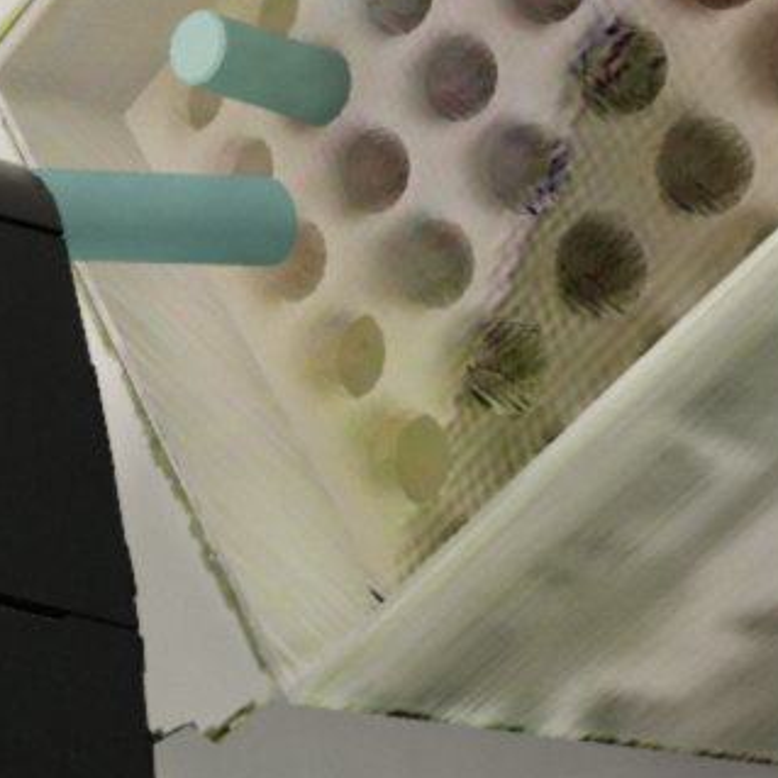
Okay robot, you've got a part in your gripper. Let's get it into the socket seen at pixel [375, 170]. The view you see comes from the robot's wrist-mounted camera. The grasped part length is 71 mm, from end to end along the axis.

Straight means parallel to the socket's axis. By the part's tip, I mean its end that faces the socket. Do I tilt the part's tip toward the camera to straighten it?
No.
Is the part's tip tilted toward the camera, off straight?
Yes.
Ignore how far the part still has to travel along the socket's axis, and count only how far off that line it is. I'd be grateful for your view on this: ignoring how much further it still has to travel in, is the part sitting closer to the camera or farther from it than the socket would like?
closer
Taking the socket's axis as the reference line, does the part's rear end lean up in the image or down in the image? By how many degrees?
Down, 11°
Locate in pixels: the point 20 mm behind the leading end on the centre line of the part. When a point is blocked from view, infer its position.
(100, 216)
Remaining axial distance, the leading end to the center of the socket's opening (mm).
15 mm
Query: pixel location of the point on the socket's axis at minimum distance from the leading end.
(271, 138)
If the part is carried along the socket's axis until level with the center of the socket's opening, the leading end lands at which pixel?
(373, 251)
